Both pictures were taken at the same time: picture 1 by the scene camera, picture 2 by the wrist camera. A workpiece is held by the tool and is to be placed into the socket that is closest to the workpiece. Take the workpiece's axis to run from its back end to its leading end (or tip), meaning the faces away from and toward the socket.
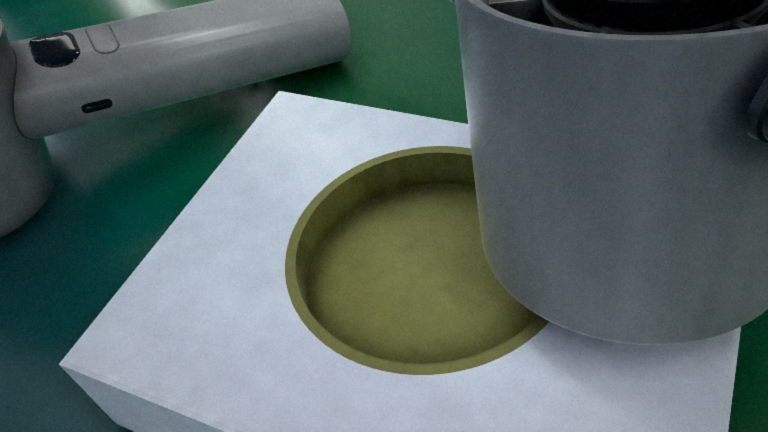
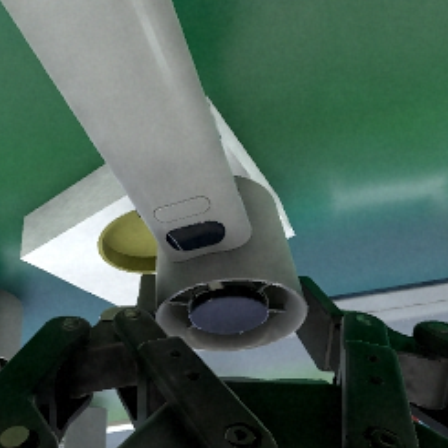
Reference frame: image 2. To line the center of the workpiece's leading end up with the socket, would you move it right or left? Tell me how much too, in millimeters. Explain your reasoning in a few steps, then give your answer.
Leading end at (216, 217), socket at (155, 243)
Gap along the axis ≈ 8.9 mm
Pushed straight in, it lands at (212, 203)
Its miss has a component of 63.8 px right
Scale that way ≈ 1.96 px/mm
Offset = 63.8 / 1.96 = 32.6 mm
So: Left, 32.6 mm
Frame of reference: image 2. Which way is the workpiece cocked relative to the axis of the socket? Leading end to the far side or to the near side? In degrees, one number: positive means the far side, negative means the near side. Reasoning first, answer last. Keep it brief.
If it were straight, the workpiece would be seen about 53° from end-on
It's seen about 48° from end-on
Its back end leans 53 - 48 = 5° to the near side, so its leading end points to the far side
So: +5
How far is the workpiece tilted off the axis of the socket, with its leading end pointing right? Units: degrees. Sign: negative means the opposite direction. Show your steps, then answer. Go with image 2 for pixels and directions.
Leading end at (216, 217)
50 mm back along its center line: (228, 311)
If it were straight, that would be at (244, 314)
The difference has a component of 15.5 px left
At about 2.57 px/mm, that's 15.5 / 2.57 = 6.0 mm
Its back end leans asin(6.0 / 50) = 7° that way, so its leading end points right
So: +7
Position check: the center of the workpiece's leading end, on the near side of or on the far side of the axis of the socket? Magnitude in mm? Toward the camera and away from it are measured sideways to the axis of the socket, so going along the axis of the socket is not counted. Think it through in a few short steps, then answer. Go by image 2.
Image 2: leading end at (216, 217), socket at (155, 243)
Image 1: leading end at (628, 233), socket at (426, 244)
Let g be the gap along the axis, d the offset away from image 2's camera, and s the offset to the right in image 2
s ≈ 32.6 mm
In image 2 it looks -7.5 mm out along the axis: 0.82 g + 0.57 d - 0.05 s = -7.5
In image 1 it looks -3.3 mm out along the axis: 0.64 g - 0.47 d - 0.61 s = -3.3
Solving: g = 8.9 mm, d = -23.1 mm
So: Near side, 23.1 mm
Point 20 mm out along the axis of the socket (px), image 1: (417, 178)
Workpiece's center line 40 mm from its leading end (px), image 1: (647, 37)
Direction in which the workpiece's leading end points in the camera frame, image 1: [0.15, 0.77, 0.63]
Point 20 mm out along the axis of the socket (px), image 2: (160, 275)
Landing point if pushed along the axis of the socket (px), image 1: (622, 262)
